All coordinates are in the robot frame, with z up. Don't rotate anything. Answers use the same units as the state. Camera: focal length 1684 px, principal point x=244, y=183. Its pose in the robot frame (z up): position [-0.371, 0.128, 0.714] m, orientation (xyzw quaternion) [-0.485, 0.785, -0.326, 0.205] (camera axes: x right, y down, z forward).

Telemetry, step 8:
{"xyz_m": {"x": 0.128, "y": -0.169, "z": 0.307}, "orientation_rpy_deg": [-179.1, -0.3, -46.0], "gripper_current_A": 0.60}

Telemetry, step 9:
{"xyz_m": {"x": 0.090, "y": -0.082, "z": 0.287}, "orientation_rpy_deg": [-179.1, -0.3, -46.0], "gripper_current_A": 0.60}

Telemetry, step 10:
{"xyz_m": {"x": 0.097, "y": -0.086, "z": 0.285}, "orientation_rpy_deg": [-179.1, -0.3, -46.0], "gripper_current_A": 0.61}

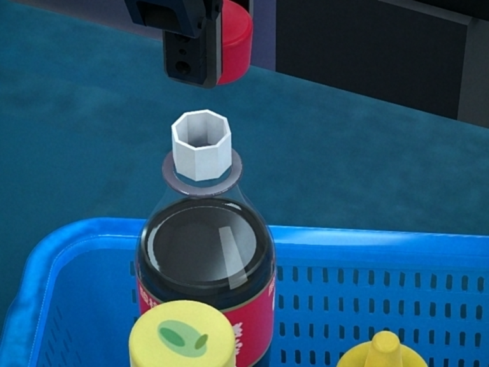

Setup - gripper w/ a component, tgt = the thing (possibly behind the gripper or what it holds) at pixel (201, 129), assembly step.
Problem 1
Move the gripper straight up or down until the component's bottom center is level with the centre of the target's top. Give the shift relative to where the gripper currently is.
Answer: {"x": 0.000, "y": 0.000, "z": -0.032}

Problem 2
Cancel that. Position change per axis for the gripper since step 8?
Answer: {"x": -0.031, "y": 0.083, "z": -0.022}
